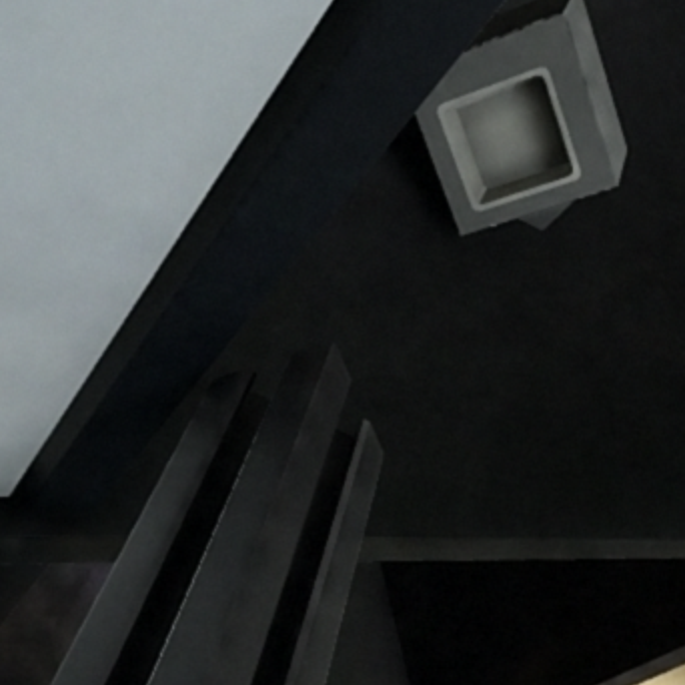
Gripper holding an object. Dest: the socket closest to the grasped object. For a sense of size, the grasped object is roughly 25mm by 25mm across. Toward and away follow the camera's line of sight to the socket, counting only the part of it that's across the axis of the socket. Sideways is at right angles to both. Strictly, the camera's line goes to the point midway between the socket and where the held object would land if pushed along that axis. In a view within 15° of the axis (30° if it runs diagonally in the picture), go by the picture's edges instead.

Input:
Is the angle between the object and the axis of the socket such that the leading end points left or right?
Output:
Left
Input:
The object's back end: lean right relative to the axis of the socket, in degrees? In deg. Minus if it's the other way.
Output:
5
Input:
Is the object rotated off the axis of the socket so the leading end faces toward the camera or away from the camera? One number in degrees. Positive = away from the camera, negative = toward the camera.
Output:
5
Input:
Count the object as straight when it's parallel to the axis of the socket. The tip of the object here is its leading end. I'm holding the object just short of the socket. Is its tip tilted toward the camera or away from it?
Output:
Away from the camera.
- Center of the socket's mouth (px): (508, 142)
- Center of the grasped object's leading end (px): (297, 420)
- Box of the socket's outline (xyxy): [442, 73, 574, 206]
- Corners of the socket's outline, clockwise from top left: (442, 110), (542, 73), (574, 174), (477, 206)
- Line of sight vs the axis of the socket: 20°
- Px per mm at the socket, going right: 3.6
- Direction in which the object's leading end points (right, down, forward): [0.19, -0.58, 0.79]
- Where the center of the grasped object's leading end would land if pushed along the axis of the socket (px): (466, 125)
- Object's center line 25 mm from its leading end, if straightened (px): (253, 496)
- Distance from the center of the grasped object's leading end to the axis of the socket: 0.0127 m
